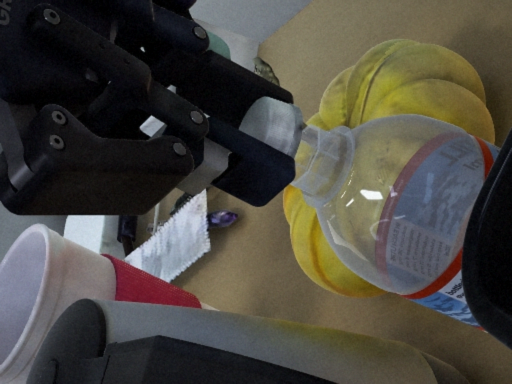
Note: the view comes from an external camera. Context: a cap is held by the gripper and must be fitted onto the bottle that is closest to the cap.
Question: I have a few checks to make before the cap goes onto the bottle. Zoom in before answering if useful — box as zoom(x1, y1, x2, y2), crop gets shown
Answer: zoom(210, 70, 340, 200)
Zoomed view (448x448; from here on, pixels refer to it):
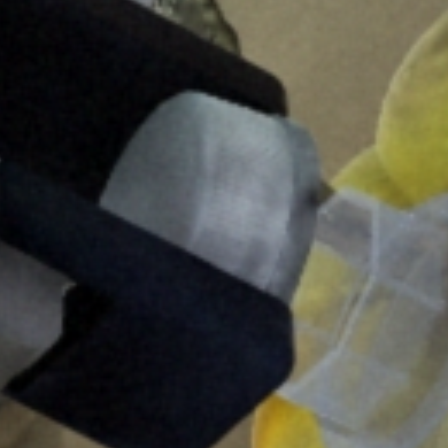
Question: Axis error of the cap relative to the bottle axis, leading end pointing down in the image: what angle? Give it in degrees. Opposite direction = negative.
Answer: -4
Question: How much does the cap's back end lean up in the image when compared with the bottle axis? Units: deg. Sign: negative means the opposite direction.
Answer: -4
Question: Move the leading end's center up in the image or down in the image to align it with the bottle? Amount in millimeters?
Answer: down, 0.2 mm
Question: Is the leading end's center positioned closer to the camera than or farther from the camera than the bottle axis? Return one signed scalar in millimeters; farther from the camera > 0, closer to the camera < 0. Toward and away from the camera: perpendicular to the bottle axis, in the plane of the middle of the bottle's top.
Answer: 0.7
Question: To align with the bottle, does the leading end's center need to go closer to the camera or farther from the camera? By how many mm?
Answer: closer, 0.7 mm
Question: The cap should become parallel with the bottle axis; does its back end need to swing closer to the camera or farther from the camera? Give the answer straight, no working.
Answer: closer
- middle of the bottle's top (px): (316, 291)
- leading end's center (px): (249, 259)
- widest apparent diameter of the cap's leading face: 287 px
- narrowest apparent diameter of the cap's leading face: 109 px
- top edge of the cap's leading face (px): (301, 124)
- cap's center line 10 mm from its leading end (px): (162, 226)
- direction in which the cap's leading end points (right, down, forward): [0.87, 0.31, 0.37]
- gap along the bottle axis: 7.9 mm
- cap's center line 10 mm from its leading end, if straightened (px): (166, 221)
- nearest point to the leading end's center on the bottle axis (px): (251, 262)
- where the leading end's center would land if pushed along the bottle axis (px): (314, 288)
